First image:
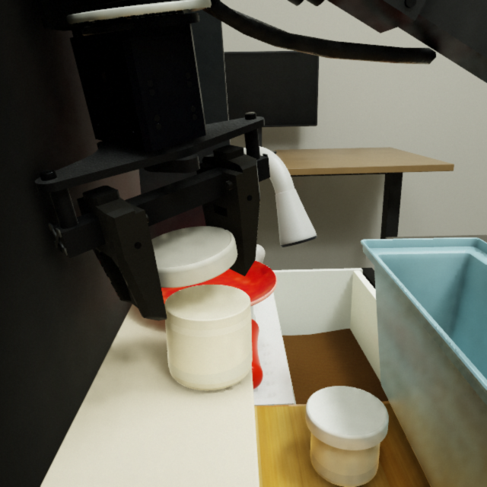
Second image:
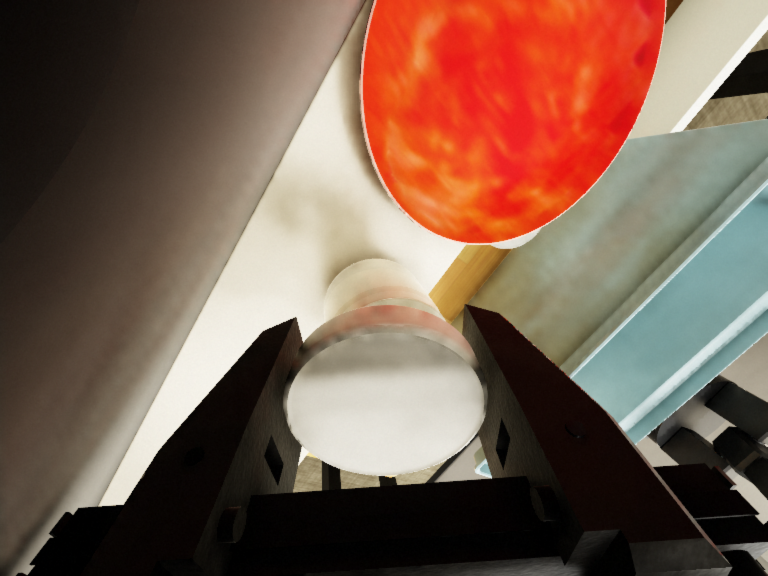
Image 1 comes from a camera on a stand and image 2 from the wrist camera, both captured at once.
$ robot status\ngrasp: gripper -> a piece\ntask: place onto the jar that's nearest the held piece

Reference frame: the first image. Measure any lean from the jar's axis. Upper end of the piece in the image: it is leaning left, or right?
left
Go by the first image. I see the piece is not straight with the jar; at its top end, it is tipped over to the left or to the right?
It is tipped to the left.
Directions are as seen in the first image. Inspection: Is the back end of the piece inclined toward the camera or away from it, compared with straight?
The back end is inclined 5.6° toward the camera.
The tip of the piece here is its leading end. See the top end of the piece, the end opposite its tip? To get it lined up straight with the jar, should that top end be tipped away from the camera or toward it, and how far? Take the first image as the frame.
Away from the camera, 5.6 degrees.
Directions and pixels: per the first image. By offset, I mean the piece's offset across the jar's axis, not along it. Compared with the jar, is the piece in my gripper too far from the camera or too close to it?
It's too far from the camera.
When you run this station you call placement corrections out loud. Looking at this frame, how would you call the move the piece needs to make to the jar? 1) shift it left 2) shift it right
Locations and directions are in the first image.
2
